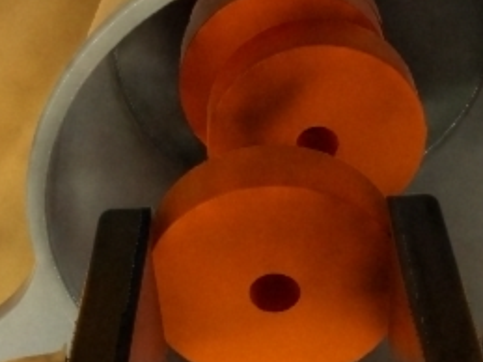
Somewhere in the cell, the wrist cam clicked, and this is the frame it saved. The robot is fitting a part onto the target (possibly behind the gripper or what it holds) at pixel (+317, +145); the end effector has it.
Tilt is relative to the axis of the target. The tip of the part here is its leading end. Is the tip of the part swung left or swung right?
It's swung right.

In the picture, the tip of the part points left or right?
right

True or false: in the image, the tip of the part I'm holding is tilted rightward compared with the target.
True

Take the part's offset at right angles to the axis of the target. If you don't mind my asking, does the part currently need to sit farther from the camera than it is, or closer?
closer

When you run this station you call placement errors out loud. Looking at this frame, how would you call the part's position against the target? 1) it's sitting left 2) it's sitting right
1
